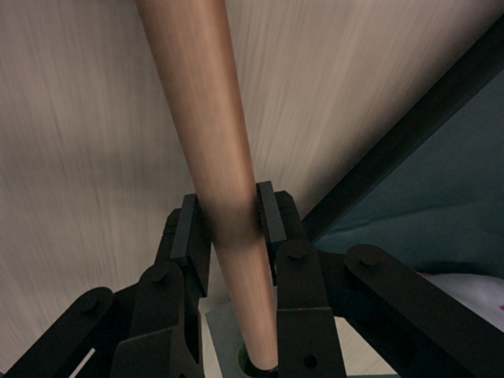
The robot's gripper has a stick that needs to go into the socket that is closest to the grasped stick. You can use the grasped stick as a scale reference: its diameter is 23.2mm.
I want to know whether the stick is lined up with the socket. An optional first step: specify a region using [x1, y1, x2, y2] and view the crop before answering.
[210, 258, 330, 378]
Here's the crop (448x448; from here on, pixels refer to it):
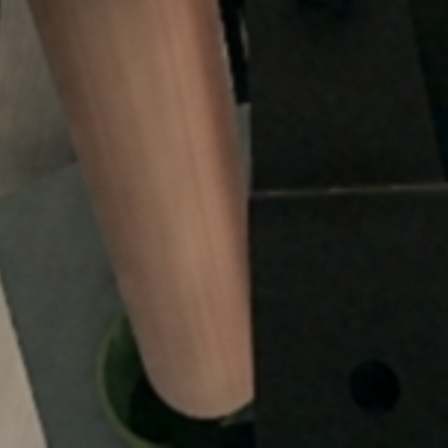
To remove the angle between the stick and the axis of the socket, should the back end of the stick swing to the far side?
No
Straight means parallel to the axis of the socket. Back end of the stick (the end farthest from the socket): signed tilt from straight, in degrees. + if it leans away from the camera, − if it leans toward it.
3°
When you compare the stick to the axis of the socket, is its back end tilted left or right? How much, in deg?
2° right
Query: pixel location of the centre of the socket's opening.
(172, 365)
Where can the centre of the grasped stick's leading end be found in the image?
(208, 348)
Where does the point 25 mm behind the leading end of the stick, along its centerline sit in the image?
(191, 276)
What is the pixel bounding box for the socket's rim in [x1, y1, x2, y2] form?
[104, 292, 241, 446]
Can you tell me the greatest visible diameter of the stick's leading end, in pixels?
138
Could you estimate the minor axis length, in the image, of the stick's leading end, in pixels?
128
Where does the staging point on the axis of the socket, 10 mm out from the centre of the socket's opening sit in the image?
(163, 342)
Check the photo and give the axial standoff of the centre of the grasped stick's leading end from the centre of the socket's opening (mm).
3.7
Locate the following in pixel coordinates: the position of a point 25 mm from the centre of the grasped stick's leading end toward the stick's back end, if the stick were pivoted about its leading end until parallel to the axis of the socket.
(188, 287)
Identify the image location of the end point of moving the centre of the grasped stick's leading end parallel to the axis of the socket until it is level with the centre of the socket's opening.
(211, 356)
